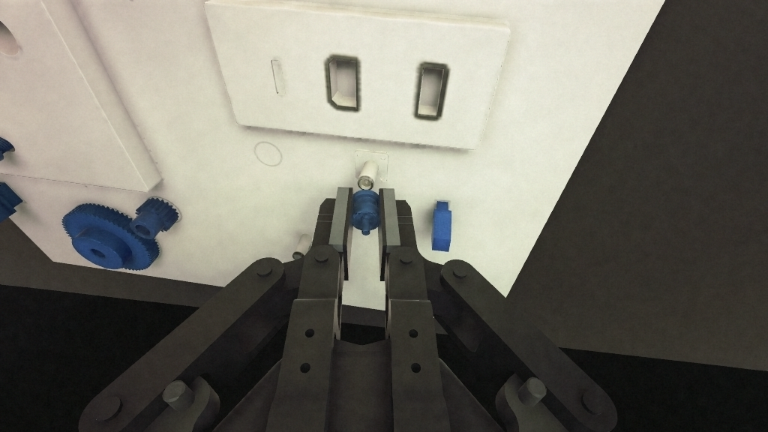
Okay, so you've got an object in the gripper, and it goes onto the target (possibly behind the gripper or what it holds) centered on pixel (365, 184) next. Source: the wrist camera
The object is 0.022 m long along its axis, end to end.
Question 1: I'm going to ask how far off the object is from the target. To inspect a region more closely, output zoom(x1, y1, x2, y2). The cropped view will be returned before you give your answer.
zoom(320, 160, 420, 260)
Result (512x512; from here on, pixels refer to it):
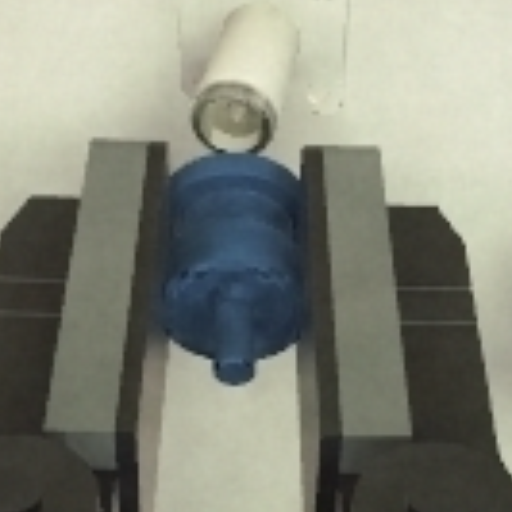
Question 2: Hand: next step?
Swing the object's rear end 10.2° left, pivoting on its leading end. Move the object 0.0023 m left and 0.0030 m towards the camera. Then slide it straight on.
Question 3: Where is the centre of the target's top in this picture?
(231, 125)
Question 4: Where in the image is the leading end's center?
(234, 202)
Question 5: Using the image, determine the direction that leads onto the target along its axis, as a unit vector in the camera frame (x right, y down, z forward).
[0.13, -0.66, 0.74]
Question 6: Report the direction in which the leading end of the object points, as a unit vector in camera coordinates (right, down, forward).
[-0.03, -0.72, 0.70]
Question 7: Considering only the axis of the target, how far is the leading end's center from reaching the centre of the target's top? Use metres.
0.0074 m
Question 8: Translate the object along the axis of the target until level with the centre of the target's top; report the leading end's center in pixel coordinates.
(247, 155)
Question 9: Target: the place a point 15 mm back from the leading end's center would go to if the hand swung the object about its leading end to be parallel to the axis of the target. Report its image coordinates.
(204, 307)
